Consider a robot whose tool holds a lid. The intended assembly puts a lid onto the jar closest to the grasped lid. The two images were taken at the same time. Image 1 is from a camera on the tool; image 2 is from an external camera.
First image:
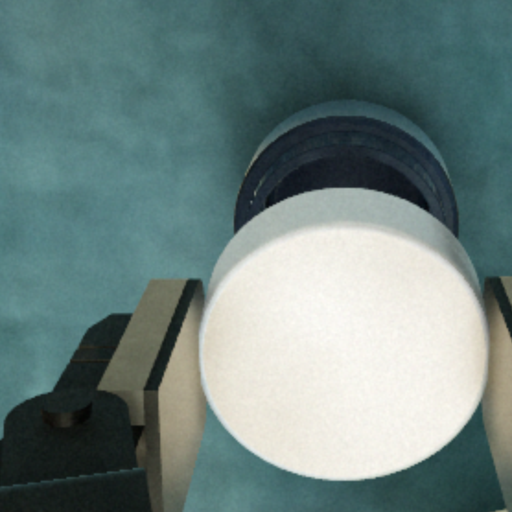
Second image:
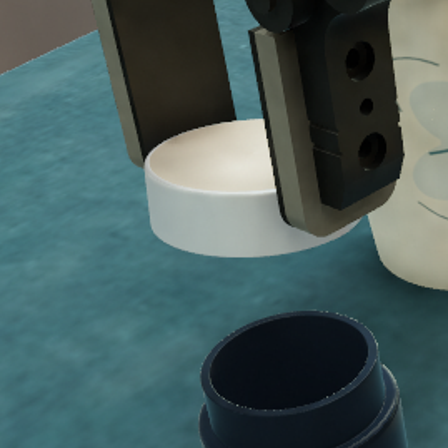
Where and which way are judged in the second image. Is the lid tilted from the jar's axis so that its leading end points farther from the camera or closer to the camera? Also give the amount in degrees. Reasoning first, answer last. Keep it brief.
Leading end at (258, 214)
10 mm back along its center line: (253, 163)
If it were straight, that would be at (248, 166)
The difference has a component of 2.4 px farther from the camera
At about 2.4 px/mm, that's 2.4 / 2.4 = 1.0 mm
Its back end leans asin(1.0 / 10) = 6° that way, so its leading end points closer to the camera
Final answer: 6 degrees closer
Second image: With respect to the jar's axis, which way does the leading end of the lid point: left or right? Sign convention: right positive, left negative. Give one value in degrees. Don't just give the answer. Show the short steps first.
Leading end at (258, 214)
10 mm back along its center line: (253, 163)
If it were straight, that would be at (248, 166)
The difference has a component of 6.3 px right
At about 5.43 px/mm, that's 6.3 / 5.43 = 1.2 mm
Its back end leans asin(1.2 / 10) = 7° that way, so its leading end points left
Final answer: -7
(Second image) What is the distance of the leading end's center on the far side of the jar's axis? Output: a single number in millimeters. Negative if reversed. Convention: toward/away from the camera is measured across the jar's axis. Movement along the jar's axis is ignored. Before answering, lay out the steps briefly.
The second image: leading end at (258, 214), jar at (288, 360)
The first image: leading end at (344, 314), jar at (345, 245)
Let g be the gap along the axis, d the offset away from the second image's camera, and s the offset to the right in the second image
s ≈ 0.0 mm
In the second image it looks 28.0 mm out along the axis: 0.83 g + 0.56 d = 28.0
In the first image it looks 0.3 mm across the axis (right is positive): 0.85 d - 0.52 s = 0.3
Solving: g = 33.5 mm, d = 0.4 mm
Final answer: 0.4
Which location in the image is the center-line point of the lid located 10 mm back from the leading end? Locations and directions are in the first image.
(344, 350)
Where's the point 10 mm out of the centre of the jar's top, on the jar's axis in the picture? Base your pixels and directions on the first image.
(344, 262)
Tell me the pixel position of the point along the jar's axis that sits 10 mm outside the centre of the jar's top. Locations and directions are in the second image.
(280, 318)
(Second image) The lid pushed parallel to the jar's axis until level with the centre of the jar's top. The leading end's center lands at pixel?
(288, 359)
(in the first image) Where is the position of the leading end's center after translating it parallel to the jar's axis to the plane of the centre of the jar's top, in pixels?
(347, 246)
